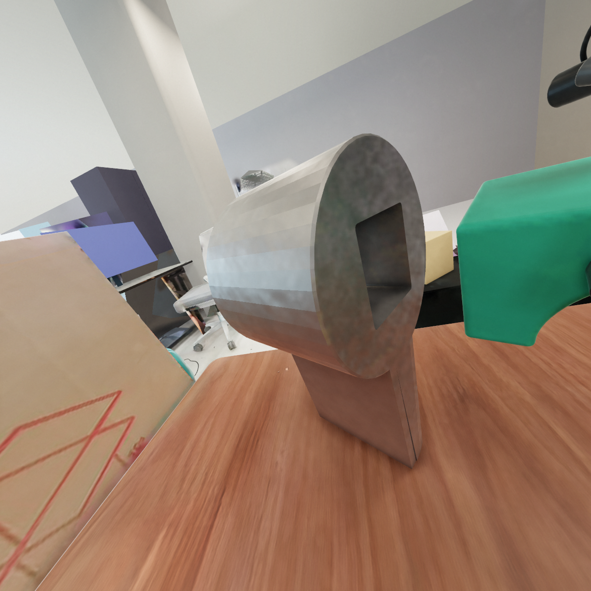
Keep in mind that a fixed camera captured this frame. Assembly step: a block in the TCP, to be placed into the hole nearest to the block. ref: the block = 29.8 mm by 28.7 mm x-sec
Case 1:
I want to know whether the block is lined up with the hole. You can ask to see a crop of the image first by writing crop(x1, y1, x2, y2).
crop(271, 80, 591, 400)
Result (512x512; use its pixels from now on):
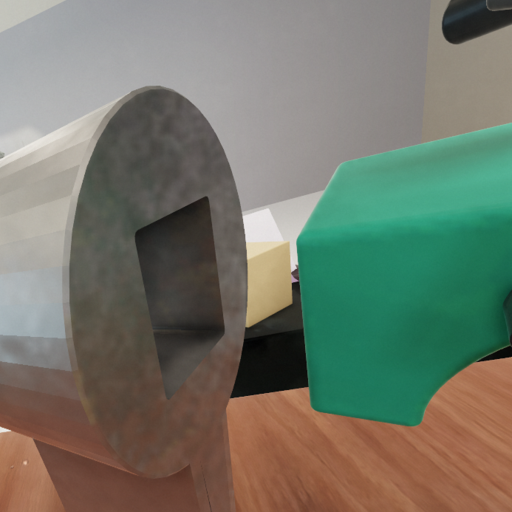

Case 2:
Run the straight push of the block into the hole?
No. Twist the block 10° clockwise, as seen from its back end. Then slide it straight in.

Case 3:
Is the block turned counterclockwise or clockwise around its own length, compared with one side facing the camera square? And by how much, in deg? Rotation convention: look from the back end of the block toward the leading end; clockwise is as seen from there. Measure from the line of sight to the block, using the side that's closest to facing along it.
counterclockwise, 29°

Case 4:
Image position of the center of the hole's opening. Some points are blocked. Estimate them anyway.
(188, 293)

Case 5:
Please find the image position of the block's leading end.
(323, 285)

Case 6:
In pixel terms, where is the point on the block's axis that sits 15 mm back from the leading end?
(467, 279)

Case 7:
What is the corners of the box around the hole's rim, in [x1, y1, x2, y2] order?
[133, 194, 225, 402]

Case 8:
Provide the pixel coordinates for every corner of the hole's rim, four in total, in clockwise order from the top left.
(133, 232), (208, 194), (225, 333), (167, 402)

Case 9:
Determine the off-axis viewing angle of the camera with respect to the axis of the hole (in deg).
66°

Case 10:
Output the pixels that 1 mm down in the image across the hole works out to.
4.9

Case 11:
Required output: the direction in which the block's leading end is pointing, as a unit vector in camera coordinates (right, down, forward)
[-0.68, -0.07, 0.73]

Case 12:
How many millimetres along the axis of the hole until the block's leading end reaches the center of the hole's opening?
21.9 mm

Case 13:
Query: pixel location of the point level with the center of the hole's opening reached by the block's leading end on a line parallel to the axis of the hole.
(188, 292)

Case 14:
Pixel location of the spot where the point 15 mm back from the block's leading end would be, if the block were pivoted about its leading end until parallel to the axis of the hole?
(467, 278)
